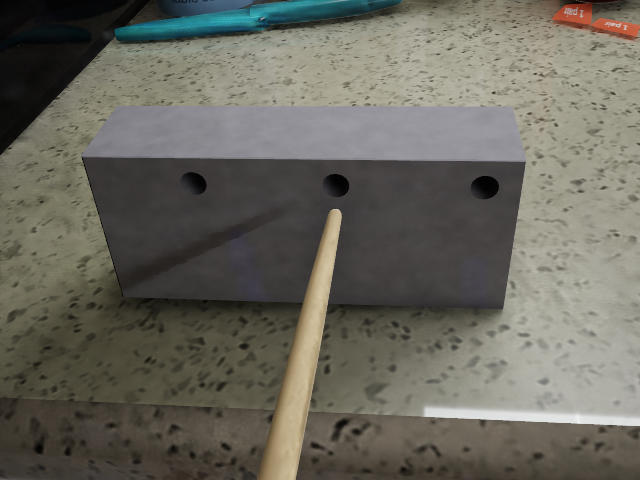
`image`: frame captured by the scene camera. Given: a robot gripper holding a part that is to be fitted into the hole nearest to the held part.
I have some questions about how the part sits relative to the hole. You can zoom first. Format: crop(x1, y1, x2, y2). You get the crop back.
crop(240, 150, 430, 340)
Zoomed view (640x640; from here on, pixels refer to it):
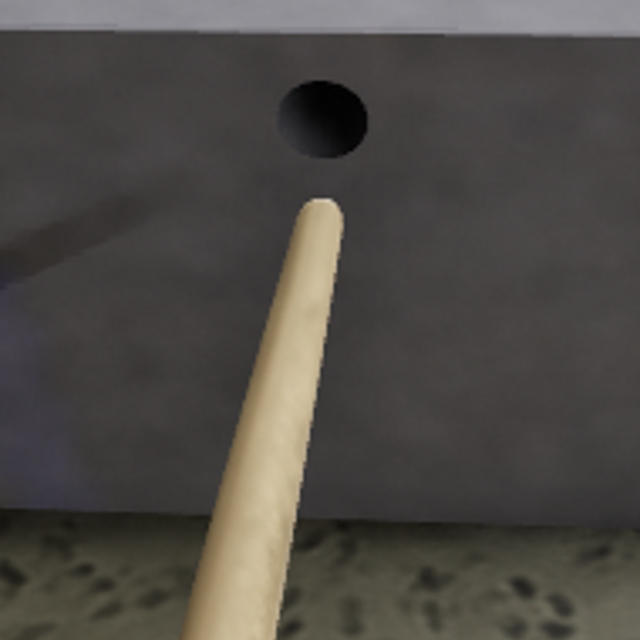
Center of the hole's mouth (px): [322, 120]
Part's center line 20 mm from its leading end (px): [291, 349]
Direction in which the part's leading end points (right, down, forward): [0.13, -0.54, 0.83]
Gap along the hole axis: 15.6 mm
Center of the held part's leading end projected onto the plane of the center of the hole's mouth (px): [337, 102]

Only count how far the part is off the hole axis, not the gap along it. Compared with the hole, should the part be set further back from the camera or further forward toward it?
Further back

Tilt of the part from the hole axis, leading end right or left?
Right

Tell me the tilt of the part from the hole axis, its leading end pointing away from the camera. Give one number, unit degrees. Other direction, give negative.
4

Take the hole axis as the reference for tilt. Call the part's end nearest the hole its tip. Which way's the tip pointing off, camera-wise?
Away from the camera.
